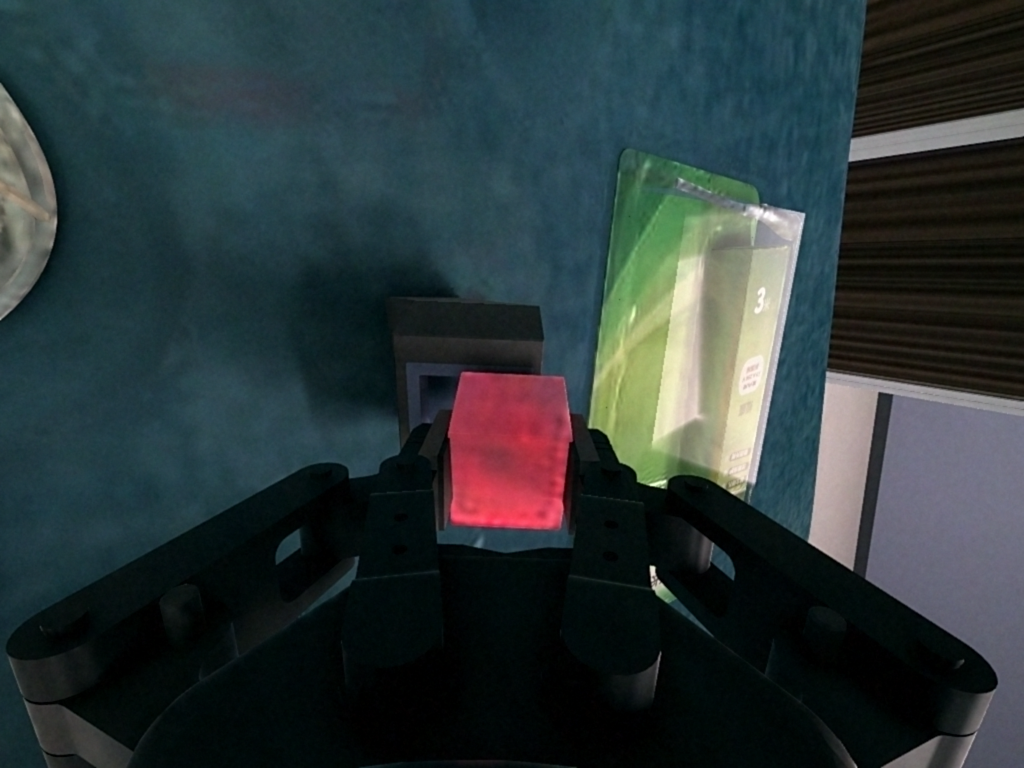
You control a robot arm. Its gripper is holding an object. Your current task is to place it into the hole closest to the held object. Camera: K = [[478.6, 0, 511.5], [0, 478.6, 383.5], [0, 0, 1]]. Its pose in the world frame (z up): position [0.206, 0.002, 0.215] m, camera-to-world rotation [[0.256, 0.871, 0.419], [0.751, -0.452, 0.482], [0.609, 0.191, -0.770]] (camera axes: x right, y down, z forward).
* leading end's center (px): [510, 417]
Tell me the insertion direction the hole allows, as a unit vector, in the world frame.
[0.00, 0.64, -0.77]
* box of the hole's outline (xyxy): [418, 374, 520, 466]
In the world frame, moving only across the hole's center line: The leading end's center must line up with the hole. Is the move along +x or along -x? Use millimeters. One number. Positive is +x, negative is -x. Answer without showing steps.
1
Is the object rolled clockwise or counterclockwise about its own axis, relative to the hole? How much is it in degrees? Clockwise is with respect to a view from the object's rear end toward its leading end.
0°
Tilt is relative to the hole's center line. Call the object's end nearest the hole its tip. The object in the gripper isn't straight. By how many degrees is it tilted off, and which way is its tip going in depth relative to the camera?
6°, tip toward the camera
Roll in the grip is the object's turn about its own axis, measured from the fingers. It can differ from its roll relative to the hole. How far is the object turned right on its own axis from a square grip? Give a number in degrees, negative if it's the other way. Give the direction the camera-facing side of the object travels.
1
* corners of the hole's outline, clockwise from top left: [418, 374], [520, 379], [515, 466], [423, 463]
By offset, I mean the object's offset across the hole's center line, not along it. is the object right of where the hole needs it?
yes
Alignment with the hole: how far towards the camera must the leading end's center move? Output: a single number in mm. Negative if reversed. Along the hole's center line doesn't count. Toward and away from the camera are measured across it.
-7
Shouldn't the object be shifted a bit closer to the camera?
No
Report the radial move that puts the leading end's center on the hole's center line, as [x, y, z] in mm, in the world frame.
[1.2, -12.4, -10.2]
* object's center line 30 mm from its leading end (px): [508, 475]
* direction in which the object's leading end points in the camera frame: [0.02, -0.52, 0.85]
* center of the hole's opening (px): [469, 423]
